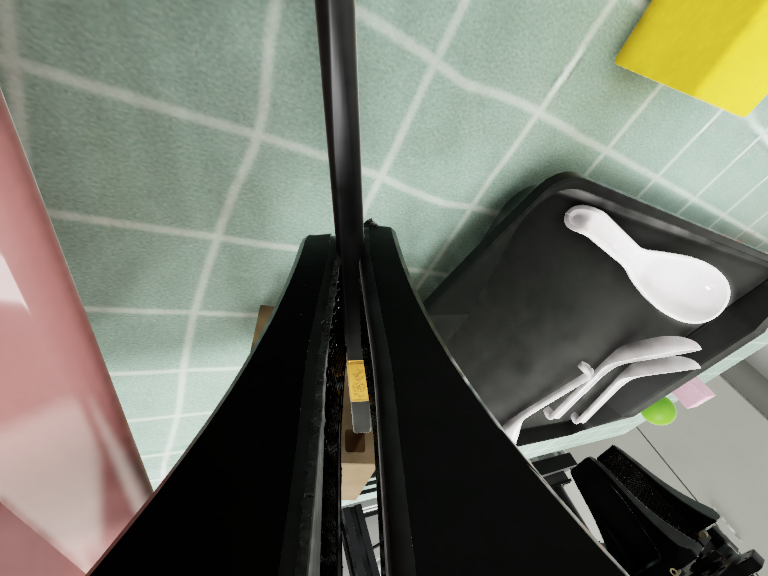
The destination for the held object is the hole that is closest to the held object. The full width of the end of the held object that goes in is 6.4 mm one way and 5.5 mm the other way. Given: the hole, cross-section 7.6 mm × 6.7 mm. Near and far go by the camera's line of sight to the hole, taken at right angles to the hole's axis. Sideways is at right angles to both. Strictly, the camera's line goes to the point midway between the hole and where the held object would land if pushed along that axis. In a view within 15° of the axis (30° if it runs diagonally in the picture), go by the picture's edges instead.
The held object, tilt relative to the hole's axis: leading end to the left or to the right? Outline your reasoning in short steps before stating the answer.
Leading end at (362, 424)
50 mm back along its center line: (354, 309)
If it were straight, that would be at (413, 318)
The difference has a component of 56.0 px to the left
At about 4.41 px/mm, that's 56.0 / 4.41 = 12.7 mm
Its back end leans asin(12.7 / 50) = 15° that way, so its leading end points to the right
So: Right
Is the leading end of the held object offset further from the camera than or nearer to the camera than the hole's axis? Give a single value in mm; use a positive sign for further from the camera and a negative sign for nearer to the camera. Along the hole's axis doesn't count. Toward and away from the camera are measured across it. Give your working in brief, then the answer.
Leading end at (362, 424), hole at (355, 440)
Gap along the axis ≈ 9.9 mm
Pushed straight in, it lands at (355, 438)
Its miss has a component of 1.9 px further from the camera
Scale that way ≈ 2.88 px/mm
Offset = 1.9 / 2.88 = 0.7 mm
So: 0.7
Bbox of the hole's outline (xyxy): [344, 429, 365, 452]
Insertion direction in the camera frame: [-0.27, 0.72, 0.64]
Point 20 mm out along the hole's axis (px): (370, 410)
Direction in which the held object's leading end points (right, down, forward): [-0.01, 0.76, 0.65]
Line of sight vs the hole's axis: 28°
